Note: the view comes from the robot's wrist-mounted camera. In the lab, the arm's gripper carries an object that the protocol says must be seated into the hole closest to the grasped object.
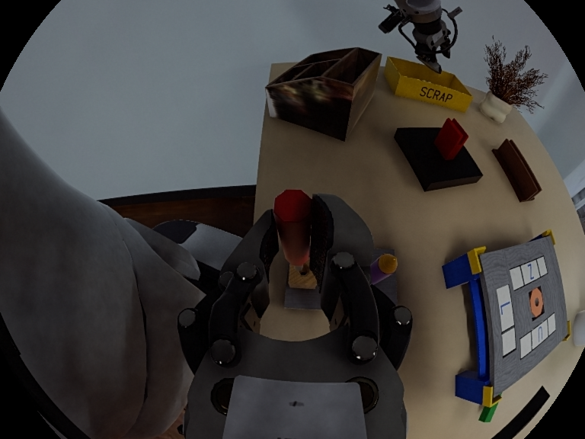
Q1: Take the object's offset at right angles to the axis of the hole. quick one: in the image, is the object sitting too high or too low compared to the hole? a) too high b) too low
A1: b
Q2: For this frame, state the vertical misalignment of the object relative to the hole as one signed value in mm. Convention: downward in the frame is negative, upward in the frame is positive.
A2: -2.3 mm
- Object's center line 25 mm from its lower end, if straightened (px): [297, 260]
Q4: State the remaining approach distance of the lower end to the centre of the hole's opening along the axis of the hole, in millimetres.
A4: Hard to tell when looking along the axis: probably 10 to 35 mm. A side view would settle it.
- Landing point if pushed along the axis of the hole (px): [298, 272]
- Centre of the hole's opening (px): [303, 270]
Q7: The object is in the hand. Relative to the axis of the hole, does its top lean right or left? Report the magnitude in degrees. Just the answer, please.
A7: 0°
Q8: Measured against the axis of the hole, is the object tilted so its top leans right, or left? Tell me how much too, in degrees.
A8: 0°
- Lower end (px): [298, 267]
